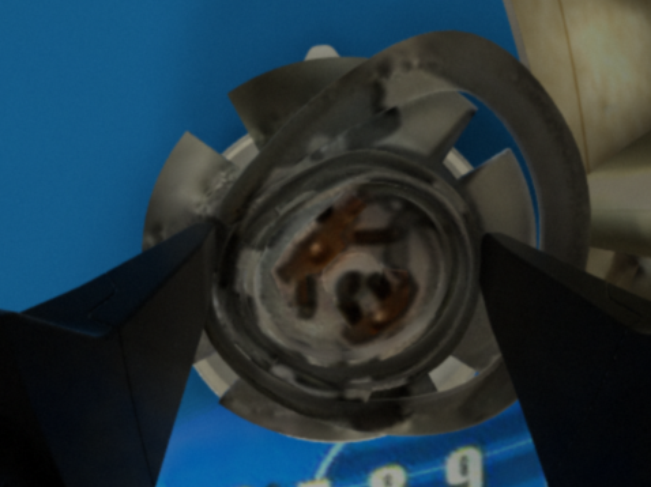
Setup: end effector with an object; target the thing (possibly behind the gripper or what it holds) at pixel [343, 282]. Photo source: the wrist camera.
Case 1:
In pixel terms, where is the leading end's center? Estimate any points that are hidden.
[345, 264]

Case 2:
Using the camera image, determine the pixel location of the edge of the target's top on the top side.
[343, 104]

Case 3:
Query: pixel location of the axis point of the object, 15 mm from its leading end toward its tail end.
[352, 280]

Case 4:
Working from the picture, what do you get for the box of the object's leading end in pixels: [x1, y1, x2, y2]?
[144, 59, 532, 436]

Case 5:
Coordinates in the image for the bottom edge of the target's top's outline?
[341, 444]

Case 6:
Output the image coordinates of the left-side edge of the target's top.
[166, 280]

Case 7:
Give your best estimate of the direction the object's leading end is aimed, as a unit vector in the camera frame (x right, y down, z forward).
[-0.01, -0.02, 1.00]

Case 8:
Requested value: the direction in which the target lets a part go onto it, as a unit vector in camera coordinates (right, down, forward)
[0.00, 0.11, 0.99]

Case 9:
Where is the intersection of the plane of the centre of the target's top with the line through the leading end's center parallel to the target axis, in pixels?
[337, 253]

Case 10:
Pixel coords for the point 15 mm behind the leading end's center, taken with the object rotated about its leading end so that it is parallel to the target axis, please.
[351, 272]

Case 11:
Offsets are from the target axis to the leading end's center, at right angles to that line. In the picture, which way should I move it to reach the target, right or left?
right

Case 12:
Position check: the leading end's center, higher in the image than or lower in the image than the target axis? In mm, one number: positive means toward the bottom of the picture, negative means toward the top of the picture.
-9.0

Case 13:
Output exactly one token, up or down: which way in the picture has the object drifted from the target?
up

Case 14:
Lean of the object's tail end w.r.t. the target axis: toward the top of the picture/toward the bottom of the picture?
Down

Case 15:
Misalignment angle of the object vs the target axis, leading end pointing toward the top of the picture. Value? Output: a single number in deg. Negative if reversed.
7

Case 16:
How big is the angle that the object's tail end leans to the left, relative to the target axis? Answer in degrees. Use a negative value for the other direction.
0

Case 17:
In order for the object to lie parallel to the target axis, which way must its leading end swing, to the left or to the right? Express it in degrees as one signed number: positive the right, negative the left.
0
